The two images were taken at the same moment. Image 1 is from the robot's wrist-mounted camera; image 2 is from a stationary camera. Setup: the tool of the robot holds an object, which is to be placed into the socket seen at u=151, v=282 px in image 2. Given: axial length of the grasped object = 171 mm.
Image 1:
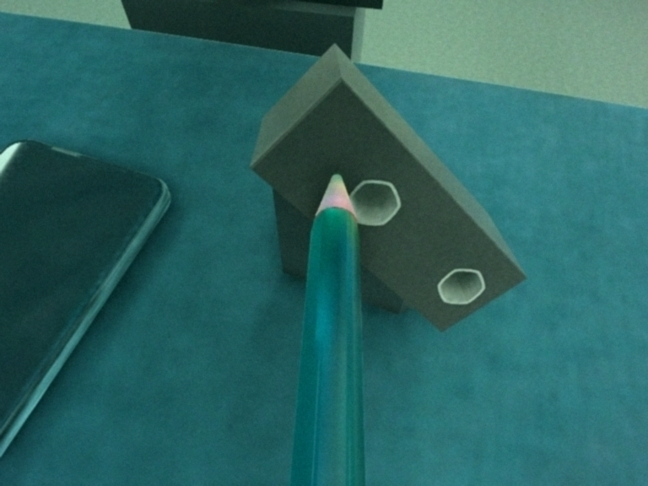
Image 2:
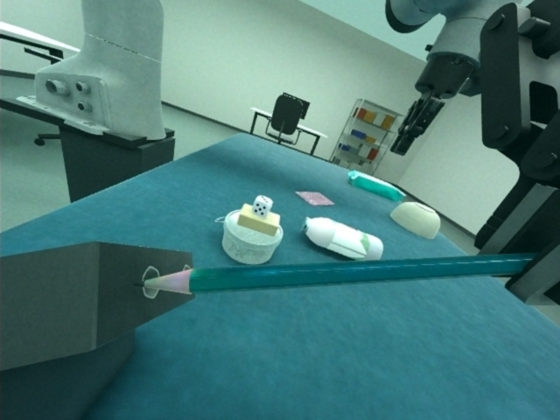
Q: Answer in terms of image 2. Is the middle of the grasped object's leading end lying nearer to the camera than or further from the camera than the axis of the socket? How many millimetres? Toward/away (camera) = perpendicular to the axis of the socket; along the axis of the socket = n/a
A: 10.7 mm nearer

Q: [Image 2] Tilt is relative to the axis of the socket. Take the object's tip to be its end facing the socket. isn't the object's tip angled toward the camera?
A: yes

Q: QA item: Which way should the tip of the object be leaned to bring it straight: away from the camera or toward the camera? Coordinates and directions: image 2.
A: The tip should be leaned 4° away from the camera.

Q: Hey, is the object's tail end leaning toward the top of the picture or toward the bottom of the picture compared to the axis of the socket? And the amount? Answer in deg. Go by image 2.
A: 8° down

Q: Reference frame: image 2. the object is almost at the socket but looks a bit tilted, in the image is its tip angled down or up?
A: its tip is angled up.
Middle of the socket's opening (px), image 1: (373, 203)
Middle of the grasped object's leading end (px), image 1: (336, 169)
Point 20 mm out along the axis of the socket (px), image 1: (387, 265)
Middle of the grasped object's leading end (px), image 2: (134, 284)
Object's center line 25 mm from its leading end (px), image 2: (226, 279)
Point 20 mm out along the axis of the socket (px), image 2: (213, 270)
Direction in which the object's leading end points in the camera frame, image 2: [-0.99, 0.01, -0.13]
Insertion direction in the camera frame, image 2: [-0.98, 0.16, -0.10]
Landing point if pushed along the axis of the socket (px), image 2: (129, 285)
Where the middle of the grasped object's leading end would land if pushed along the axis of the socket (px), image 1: (336, 166)

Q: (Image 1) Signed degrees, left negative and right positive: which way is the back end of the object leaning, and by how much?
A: -5°

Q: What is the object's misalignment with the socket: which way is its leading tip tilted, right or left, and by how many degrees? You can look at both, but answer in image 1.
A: Right, 5 degrees

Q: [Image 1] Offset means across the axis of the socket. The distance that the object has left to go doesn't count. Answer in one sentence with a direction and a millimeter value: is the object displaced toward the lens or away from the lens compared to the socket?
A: It is displaced 9.1 mm toward the lens.

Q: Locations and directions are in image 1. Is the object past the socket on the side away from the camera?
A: No
